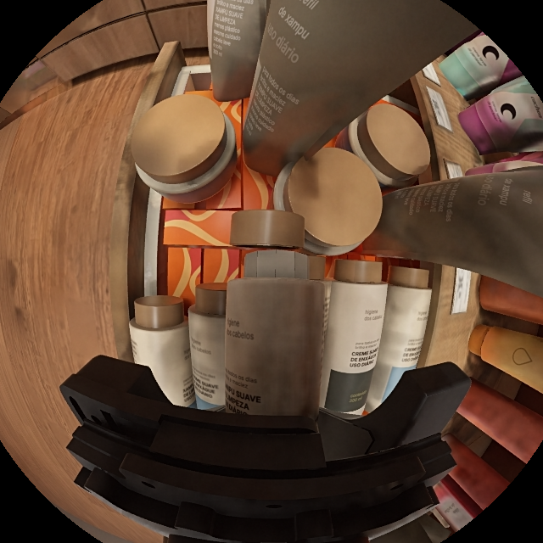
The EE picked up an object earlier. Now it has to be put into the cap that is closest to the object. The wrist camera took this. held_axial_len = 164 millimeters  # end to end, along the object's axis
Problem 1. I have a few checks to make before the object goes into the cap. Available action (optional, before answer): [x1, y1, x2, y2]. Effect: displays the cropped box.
[150, 170, 430, 450]
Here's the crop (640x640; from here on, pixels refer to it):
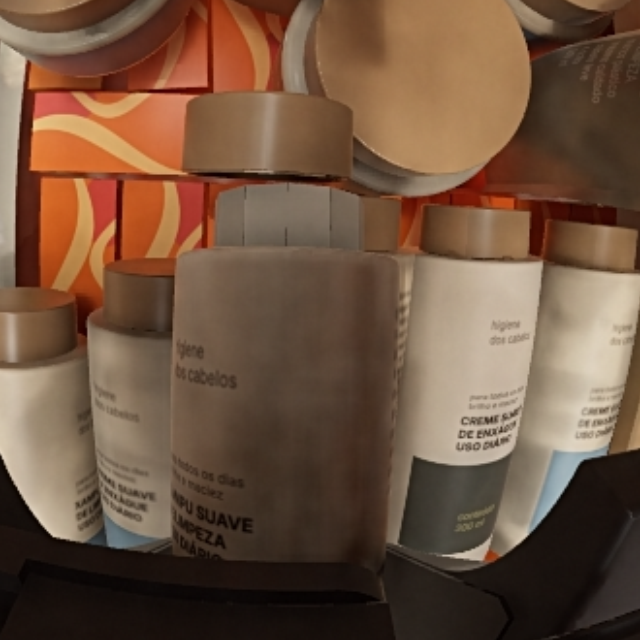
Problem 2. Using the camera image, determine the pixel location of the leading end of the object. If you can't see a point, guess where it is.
(289, 201)
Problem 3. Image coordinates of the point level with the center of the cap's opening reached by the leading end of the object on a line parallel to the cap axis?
(290, 178)
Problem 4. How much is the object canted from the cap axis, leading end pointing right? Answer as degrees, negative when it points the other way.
-1
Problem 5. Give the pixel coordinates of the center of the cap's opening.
(266, 177)
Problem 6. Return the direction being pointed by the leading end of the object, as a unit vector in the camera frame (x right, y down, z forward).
[0.03, -0.99, 0.16]
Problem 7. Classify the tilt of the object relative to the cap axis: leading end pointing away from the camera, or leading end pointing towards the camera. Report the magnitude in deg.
Away, 13°
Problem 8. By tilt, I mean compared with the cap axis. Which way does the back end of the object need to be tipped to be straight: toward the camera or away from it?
The back end needs to be tipped away from the camera.
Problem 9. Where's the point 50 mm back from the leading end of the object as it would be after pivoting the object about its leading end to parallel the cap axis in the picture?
(280, 380)
